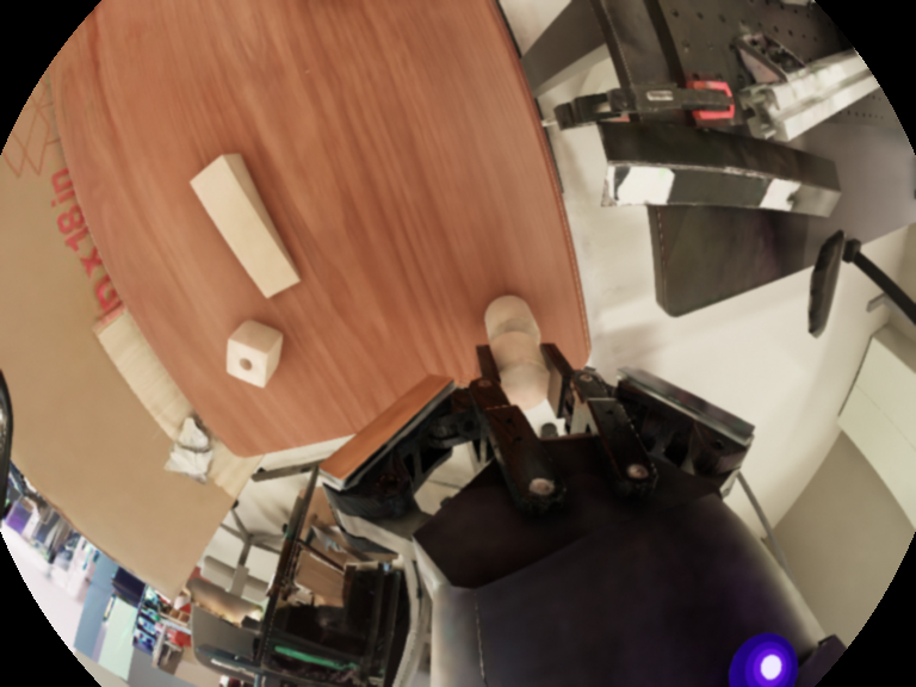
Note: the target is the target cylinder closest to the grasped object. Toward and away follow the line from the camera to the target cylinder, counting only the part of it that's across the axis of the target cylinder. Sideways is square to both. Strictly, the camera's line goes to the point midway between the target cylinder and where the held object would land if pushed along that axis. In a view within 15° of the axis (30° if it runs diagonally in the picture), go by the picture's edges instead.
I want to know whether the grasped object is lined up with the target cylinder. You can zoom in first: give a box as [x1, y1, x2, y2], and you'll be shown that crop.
[470, 280, 600, 410]
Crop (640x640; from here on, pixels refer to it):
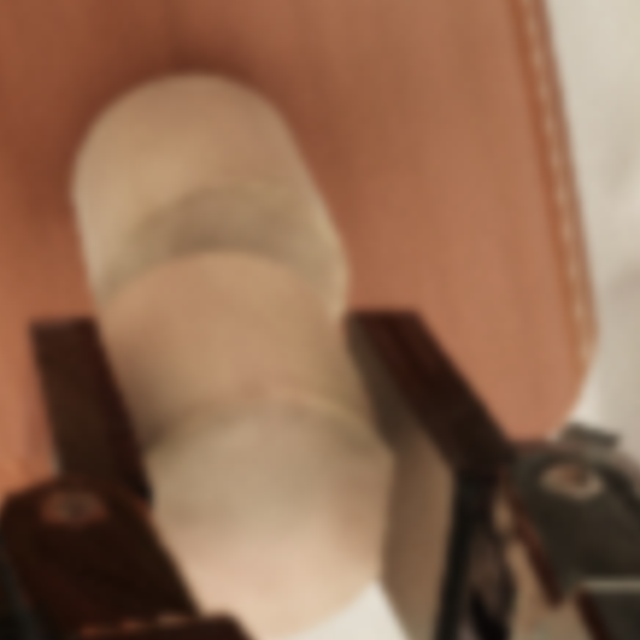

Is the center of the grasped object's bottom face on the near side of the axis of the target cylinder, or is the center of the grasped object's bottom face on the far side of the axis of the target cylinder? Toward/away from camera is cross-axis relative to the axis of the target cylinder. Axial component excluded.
far side

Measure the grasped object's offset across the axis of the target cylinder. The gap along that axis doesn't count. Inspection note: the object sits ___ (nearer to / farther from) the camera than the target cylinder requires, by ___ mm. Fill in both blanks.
Farther from, 2 mm

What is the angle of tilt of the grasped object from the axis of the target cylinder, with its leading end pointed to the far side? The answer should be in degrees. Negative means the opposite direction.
1.7

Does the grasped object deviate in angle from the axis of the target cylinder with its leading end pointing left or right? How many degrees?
left, 0.7 degrees
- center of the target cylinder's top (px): (224, 298)
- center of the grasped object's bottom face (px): (208, 370)
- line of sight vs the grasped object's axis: 32.9 degrees
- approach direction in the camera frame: [-0.03, -0.51, 0.86]
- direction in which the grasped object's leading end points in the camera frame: [-0.04, -0.48, 0.87]
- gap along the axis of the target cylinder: 10 mm
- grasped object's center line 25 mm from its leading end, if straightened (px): (252, 512)
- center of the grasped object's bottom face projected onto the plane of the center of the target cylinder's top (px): (193, 321)
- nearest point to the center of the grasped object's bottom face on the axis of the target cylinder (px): (241, 345)
